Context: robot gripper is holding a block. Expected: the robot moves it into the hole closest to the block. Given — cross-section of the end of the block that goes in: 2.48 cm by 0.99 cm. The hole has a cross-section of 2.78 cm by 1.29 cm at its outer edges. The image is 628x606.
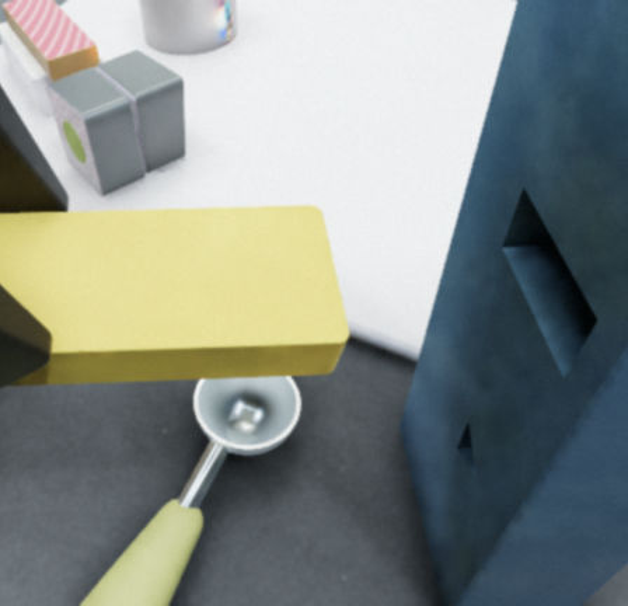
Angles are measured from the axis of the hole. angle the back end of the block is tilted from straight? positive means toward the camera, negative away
+6°

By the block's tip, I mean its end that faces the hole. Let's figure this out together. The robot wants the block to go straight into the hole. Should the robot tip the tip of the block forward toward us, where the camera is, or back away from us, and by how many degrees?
Forward toward us, 6 degrees.

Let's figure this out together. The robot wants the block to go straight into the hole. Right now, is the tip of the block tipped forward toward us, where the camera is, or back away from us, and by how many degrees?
Back away from us, 6 degrees.
